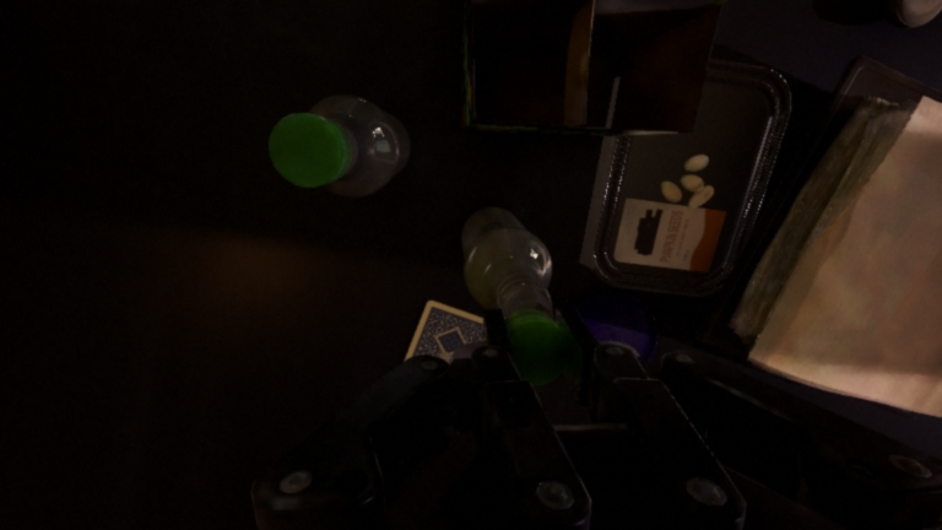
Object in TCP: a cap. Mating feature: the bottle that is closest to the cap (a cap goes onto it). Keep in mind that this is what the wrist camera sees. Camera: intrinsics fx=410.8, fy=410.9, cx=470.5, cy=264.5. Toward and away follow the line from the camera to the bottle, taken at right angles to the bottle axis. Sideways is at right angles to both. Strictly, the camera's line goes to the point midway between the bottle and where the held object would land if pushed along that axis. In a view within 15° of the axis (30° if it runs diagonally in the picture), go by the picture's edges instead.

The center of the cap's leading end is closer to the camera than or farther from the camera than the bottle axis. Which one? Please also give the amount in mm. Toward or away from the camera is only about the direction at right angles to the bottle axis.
Farther, 4.2 mm
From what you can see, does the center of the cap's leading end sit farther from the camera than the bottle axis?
Yes
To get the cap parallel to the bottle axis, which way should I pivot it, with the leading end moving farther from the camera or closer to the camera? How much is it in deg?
Closer, 8°
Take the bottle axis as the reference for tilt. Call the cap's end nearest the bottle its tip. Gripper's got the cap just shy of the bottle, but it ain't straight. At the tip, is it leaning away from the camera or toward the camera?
Away
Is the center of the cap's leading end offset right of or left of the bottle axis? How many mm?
Left, 4.2 mm
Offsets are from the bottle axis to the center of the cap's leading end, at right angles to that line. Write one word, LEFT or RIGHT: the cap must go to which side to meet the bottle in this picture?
RIGHT
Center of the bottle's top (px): (531,321)
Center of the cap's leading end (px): (528,338)
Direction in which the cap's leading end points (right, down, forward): [-0.03, -0.15, 0.99]
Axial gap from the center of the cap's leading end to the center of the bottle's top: 4.7 mm
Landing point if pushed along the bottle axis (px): (525,333)
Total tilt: 8°
